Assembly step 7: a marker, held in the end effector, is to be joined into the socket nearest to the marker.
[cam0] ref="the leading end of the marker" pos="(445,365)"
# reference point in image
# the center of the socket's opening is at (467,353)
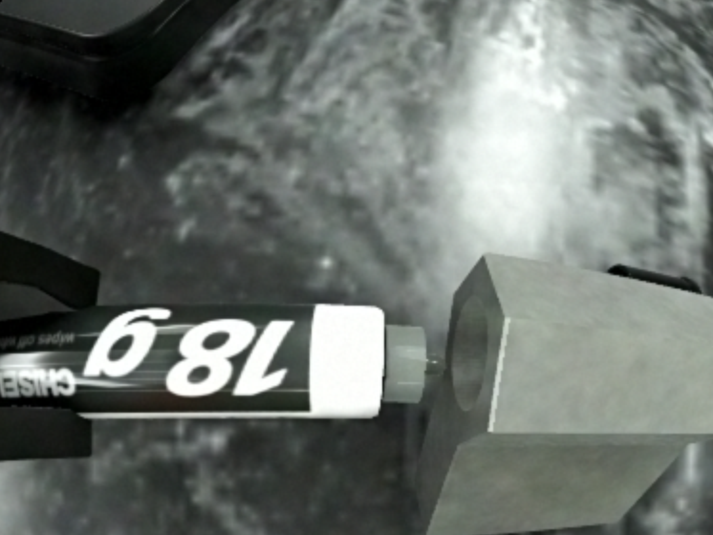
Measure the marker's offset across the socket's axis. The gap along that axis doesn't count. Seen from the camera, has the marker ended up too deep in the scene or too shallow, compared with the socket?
Too deep
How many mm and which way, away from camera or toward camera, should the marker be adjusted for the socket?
3.5 mm toward the camera.
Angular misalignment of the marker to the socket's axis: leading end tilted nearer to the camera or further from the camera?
Nearer
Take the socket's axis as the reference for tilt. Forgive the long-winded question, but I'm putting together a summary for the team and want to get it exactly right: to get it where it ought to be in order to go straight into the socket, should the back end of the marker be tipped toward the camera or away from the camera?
Toward
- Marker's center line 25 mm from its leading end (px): (293,361)
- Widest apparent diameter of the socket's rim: 115 px
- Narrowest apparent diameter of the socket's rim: 35 px
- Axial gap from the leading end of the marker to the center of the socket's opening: 2.6 mm
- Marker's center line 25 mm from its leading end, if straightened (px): (293,359)
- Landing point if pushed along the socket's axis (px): (460,366)
